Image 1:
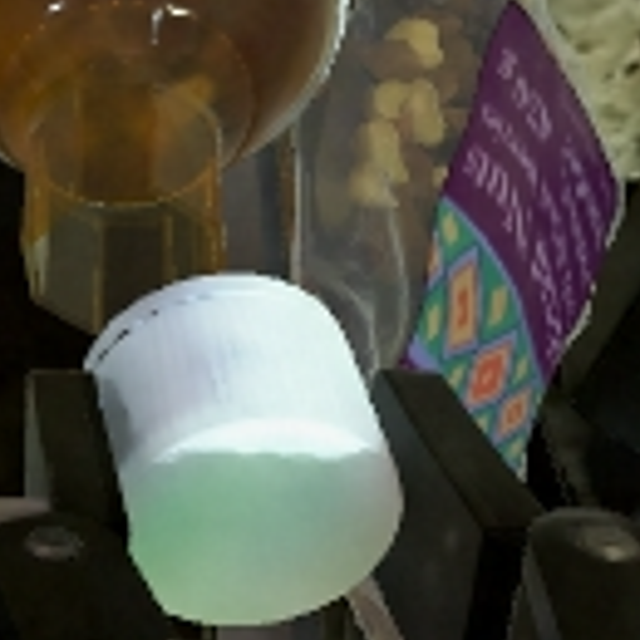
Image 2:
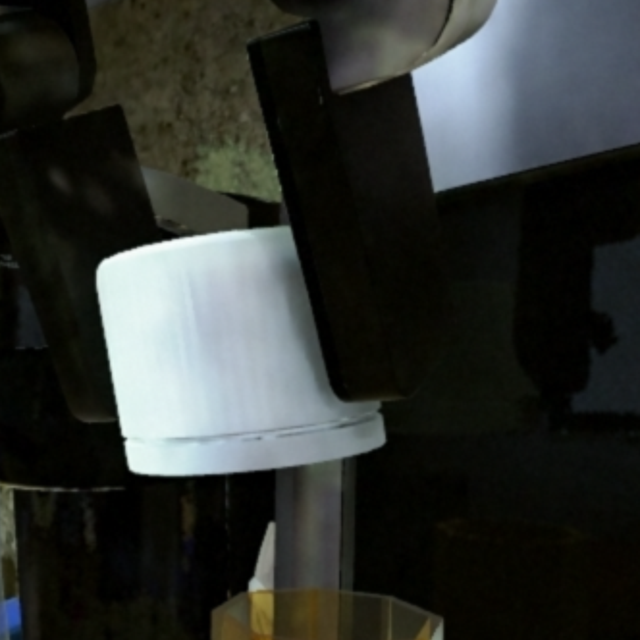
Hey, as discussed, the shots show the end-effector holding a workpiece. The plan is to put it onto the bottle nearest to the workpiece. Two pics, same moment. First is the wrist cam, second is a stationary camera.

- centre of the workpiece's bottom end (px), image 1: (212, 380)
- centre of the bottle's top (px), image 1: (124, 265)
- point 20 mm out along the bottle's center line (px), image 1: (124, 384)
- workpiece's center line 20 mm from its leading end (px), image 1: (237, 506)
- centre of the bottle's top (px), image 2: (326, 614)
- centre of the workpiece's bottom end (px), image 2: (255, 453)
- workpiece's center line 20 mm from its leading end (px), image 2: (236, 288)
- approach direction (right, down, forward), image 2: [-0.01, 1.00, 0.05]
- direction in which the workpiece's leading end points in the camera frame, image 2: [0.12, 0.99, 0.09]
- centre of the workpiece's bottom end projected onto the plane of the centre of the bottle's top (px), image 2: (253, 598)
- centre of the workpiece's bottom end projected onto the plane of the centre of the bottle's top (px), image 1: (207, 275)

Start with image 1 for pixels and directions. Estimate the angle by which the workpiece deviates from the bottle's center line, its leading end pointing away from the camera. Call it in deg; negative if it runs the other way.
+5

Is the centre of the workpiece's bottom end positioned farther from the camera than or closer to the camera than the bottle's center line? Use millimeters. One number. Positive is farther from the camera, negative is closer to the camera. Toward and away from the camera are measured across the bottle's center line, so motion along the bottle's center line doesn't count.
+2.0

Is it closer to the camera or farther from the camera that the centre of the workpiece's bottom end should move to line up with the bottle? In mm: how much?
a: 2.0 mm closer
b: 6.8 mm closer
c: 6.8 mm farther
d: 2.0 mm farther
a

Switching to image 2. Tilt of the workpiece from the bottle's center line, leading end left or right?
right

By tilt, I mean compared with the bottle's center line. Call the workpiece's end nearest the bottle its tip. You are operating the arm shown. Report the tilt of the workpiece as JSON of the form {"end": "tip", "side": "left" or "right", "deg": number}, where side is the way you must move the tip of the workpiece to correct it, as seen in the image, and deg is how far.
{"end": "tip", "side": "left", "deg": 7}

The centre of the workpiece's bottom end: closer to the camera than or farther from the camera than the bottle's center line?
farther

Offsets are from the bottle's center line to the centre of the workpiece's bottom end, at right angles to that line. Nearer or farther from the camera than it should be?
farther
